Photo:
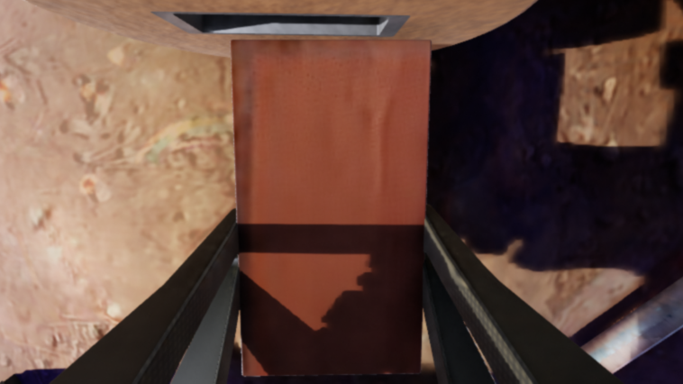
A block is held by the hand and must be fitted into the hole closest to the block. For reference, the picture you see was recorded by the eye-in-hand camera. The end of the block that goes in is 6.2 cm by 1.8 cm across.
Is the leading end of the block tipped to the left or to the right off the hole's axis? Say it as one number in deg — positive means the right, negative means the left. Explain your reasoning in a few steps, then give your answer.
Leading end at (330, 44)
50 mm back along its center line: (331, 188)
If it were straight, that would be at (328, 191)
The difference has a component of 3.1 px to the right
At about 2.84 px/mm, that's 3.1 / 2.84 = 1.1 mm
Its tail end leans asin(1.1 / 50) = 1° that way, so its leading end points to the left
Answer: -1
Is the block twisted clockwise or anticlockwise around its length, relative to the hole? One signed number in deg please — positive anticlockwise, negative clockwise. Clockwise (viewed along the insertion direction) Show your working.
Across its leading end, its midline runs from (238, 44) to (422, 44)
Matched to the hole, that would run from (239, 45) to (422, 44)
So it's rolled about 1° clockwise
Answer: -1
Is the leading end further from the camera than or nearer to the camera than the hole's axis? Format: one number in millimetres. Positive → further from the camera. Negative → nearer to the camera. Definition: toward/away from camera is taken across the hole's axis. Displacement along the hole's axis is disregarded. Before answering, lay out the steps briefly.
Leading end at (330, 44), hole at (286, 25)
Gap along the axis ≈ 4.8 mm
Pushed straight in, it lands at (331, 30)
Its miss has a component of 3.0 px further from the camera
Scale that way ≈ 0.92 px/mm
Offset = 3.0 / 0.92 = 3.3 mm
Answer: 3.3
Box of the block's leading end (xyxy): [229, 39, 432, 49]
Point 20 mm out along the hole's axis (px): (286, 88)
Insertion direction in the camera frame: [0.01, -1.00, -0.05]
